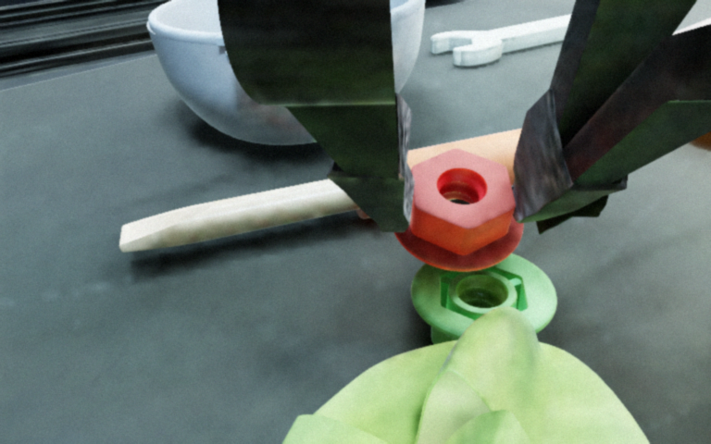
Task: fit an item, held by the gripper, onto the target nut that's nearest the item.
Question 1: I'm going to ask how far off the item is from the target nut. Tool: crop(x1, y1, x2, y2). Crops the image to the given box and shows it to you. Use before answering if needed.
crop(270, 100, 590, 420)
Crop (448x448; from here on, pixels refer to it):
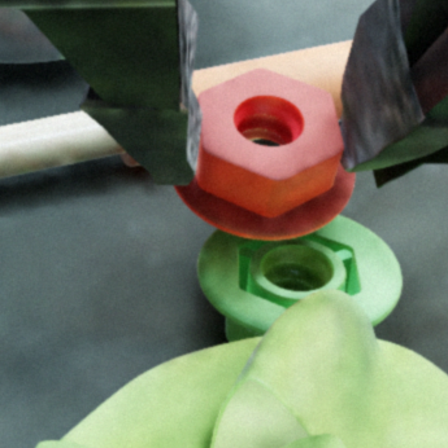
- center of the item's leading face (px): [259, 167]
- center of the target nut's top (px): [297, 262]
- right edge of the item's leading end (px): [353, 178]
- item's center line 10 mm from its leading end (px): [266, 131]
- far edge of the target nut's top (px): [297, 204]
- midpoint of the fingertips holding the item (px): [265, 156]
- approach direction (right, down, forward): [0.07, 0.84, 0.54]
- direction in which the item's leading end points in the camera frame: [0.02, 0.64, 0.77]
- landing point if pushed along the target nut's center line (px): [258, 201]
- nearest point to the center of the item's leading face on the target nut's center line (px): [299, 226]
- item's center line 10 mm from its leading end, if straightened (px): [261, 121]
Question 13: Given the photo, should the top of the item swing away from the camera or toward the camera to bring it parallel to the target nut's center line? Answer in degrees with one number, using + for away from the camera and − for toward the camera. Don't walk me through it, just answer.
17
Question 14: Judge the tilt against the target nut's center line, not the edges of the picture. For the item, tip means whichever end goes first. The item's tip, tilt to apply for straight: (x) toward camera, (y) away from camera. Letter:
x
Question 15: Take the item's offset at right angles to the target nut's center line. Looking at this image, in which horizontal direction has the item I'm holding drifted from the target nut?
To the left.
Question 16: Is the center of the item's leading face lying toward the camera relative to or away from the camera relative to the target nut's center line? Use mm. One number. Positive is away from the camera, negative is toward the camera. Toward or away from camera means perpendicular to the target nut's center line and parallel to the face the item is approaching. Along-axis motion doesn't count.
17.6
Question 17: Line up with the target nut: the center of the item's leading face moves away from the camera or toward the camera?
toward
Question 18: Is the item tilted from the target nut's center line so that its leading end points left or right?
left
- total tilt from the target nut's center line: 18°
